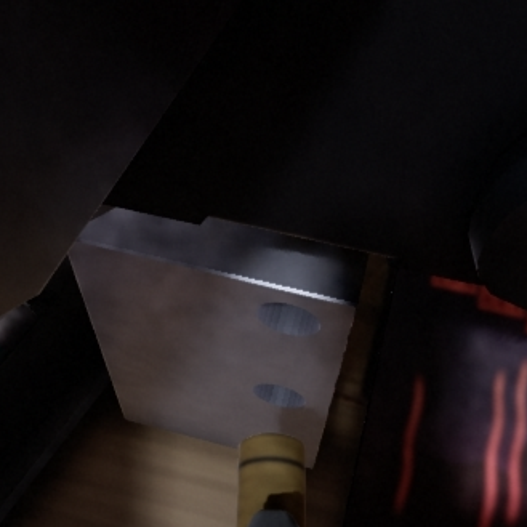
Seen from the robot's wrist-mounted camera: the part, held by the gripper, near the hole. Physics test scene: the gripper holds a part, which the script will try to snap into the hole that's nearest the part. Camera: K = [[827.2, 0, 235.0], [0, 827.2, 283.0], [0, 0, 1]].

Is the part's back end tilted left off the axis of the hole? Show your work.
Leading end at x=271, y=437
10 mm back along its center line: x=271, y=500
If it were straight, that would be at x=255, y=499
The difference has a component of 15.2 px right
At about 6.73 px/mm, that's 15.2 / 6.73 = 2.3 mm
Its back end leans asin(2.3 / 10) = 13° that way, so its leading end points left
=> No
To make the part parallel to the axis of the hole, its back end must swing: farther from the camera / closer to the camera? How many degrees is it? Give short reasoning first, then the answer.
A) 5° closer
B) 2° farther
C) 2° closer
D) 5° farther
Leading end at x=271, y=437
10 mm back along its center line: x=271, y=500
If it were straight, that would be at x=255, y=499
The difference has a component of 1.4 px closer to the camera
At about 1.71 px/mm, that's 1.4 / 1.71 = 0.8 mm
Its back end leans asin(0.8 / 10) = 5° that way, so its leading end points farther from the camera
=> D
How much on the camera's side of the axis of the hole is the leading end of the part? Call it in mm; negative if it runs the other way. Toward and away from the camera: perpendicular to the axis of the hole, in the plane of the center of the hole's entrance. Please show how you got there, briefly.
Leading end at x=271, y=437, hole at x=287, y=319
Gap along the axis ≈ 20.0 mm
Pushed straight in, it lands at x=300, y=325
Its miss has a component of 2.7 px farther from the camera
Scale that way ≈ 2.68 px/mm
Offset = 2.7 / 2.68 = 1.0 mm
=> -1.0
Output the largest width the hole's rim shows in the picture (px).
66
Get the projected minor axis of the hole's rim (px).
30
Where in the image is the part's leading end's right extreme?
x=303, y=439
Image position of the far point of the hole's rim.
x=284, y=333
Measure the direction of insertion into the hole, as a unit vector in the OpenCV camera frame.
[0.26, -0.84, 0.47]
